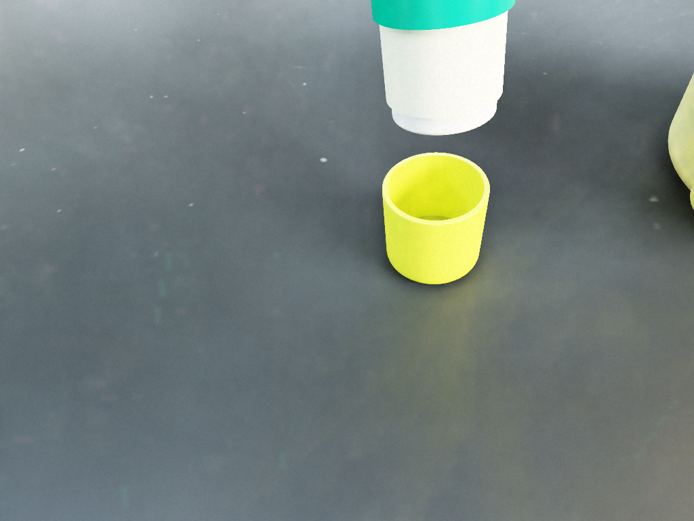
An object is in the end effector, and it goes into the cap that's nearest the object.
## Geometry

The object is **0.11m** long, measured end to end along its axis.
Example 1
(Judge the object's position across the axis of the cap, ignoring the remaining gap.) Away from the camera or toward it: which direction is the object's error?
Toward the camera.

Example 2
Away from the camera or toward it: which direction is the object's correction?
Away from the camera.

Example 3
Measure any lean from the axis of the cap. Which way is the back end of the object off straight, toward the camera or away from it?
Away from the camera, by 10°.

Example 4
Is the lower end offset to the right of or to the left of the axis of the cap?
Right

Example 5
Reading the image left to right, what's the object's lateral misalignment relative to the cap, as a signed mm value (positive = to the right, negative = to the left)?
+1.1 mm

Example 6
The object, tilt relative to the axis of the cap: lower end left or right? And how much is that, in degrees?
4 deg right

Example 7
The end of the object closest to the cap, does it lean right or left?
It leans right.

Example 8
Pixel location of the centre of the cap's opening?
(435, 185)

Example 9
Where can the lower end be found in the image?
(443, 112)

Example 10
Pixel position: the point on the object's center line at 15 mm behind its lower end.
(442, 49)

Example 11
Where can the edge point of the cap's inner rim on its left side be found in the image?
(387, 184)

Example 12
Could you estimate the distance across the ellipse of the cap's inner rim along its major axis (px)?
97

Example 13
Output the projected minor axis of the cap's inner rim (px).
65

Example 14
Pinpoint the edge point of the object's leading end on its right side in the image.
(496, 109)

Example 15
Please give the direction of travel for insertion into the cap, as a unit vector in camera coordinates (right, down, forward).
[0.10, 0.63, 0.77]

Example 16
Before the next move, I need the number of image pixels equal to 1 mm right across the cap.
3.5

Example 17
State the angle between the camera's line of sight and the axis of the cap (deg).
48

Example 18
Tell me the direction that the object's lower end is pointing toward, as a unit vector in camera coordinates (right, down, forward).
[0.14, 0.75, 0.64]

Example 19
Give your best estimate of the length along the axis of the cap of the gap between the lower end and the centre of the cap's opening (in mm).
26.3

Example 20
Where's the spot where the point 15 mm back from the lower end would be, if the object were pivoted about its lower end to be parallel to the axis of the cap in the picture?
(446, 53)

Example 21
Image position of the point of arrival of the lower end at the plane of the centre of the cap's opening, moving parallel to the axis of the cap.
(438, 192)

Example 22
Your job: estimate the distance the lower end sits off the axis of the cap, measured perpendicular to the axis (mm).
2.9
